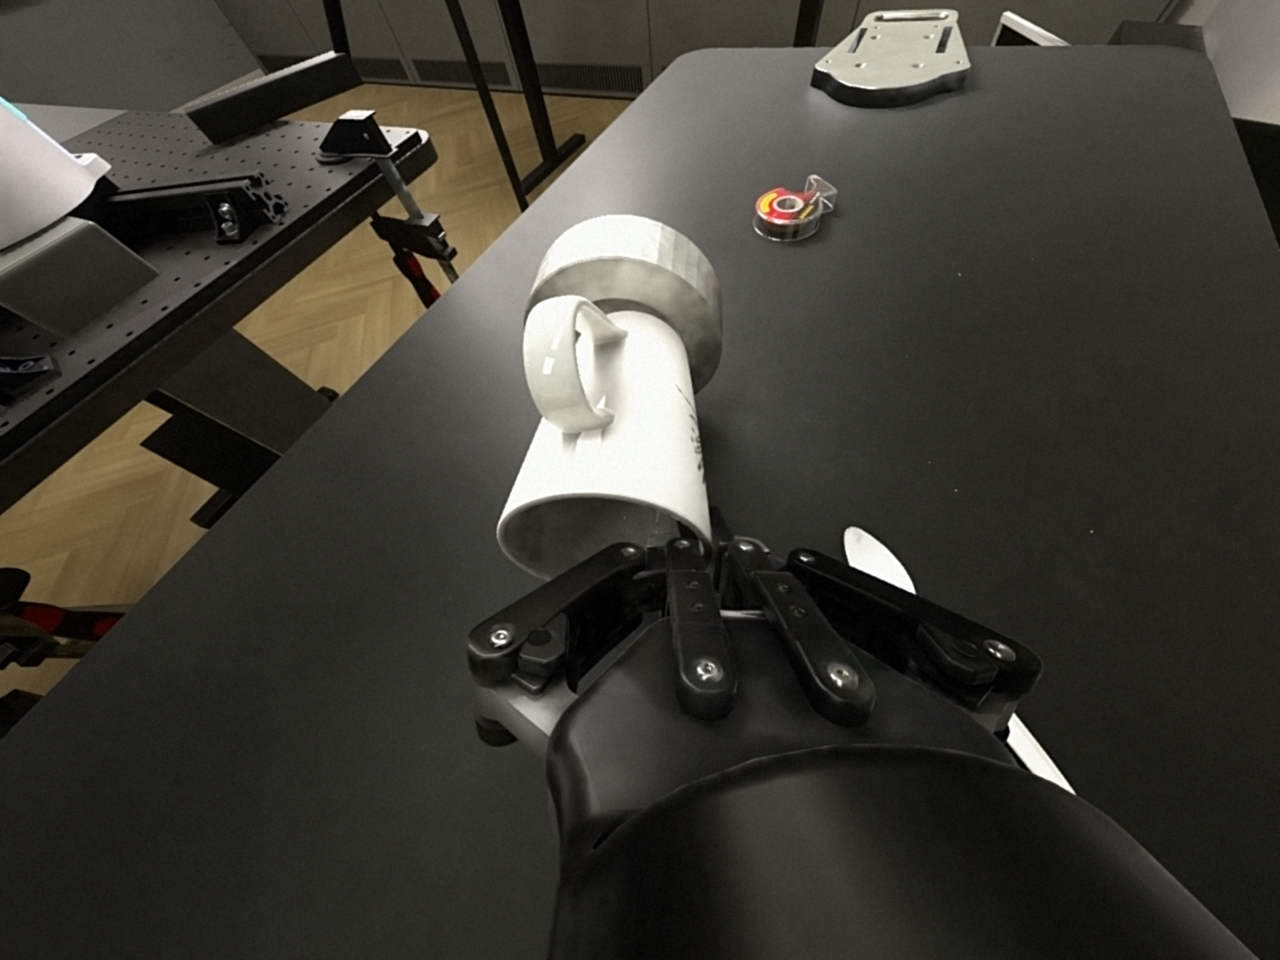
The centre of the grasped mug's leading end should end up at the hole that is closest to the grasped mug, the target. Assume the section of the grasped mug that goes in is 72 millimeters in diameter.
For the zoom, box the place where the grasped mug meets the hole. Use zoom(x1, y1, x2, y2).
zoom(410, 190, 840, 620)
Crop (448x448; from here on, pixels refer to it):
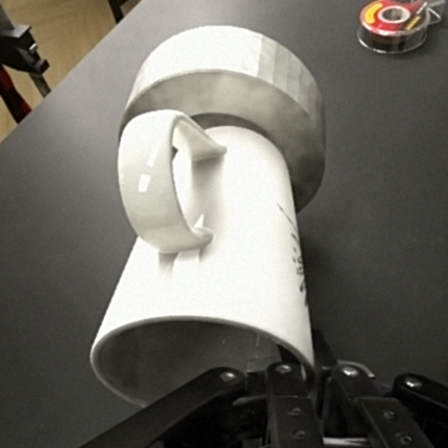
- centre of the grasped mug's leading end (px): (230, 182)
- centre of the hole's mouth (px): (221, 169)
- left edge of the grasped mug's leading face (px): (171, 171)
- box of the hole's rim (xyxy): [157, 112, 285, 212]
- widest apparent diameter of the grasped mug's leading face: 118 px
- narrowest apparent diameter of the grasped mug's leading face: 101 px
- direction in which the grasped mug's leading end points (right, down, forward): [0.07, -0.79, 0.61]
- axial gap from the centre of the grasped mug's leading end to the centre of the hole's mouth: 10.0 mm
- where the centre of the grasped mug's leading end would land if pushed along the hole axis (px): (232, 169)

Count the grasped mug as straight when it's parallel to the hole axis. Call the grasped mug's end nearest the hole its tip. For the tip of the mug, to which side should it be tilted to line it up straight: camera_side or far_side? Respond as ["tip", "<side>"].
["tip", "camera_side"]

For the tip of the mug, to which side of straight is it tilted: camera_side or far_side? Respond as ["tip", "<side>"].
["tip", "far_side"]

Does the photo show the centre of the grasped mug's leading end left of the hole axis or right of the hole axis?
right

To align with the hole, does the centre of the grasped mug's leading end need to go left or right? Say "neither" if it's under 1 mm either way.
left

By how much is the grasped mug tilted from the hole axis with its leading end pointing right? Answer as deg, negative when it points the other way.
0

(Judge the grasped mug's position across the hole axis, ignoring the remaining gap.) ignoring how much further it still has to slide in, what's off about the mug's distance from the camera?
it's too close

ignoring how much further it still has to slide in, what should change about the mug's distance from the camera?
make it farther
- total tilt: 11°
